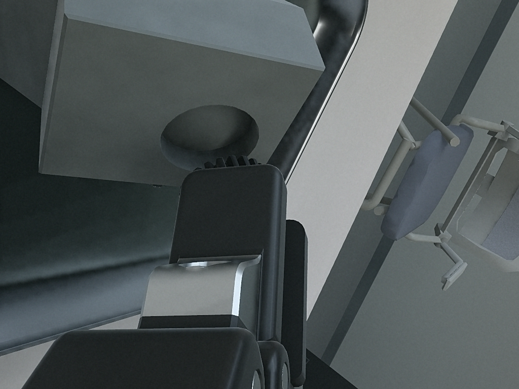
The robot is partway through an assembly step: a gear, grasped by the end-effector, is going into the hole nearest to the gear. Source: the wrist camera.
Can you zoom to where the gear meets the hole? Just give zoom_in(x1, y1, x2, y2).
zoom_in(100, 40, 310, 250)
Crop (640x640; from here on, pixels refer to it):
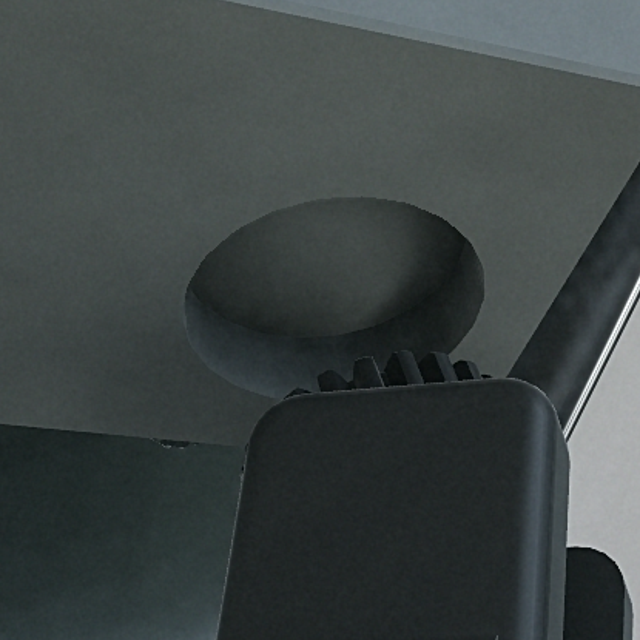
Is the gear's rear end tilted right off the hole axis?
Yes
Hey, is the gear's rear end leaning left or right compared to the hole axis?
Right
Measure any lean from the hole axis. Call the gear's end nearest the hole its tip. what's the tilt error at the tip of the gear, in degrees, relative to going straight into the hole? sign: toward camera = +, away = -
-2°
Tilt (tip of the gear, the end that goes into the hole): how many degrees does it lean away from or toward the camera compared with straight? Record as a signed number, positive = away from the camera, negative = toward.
2°
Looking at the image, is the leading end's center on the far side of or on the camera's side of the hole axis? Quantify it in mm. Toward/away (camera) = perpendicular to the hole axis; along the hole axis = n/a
7.0 mm to the far side
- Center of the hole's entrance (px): [336, 306]
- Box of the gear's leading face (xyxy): [238, 346, 505, 530]
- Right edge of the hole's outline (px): [485, 279]
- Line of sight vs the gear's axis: 52 deg
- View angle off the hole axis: 49 deg
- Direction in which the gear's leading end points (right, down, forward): [-0.31, -0.75, 0.58]
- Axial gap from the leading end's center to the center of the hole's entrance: 8.7 mm
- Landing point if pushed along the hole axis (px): [359, 359]
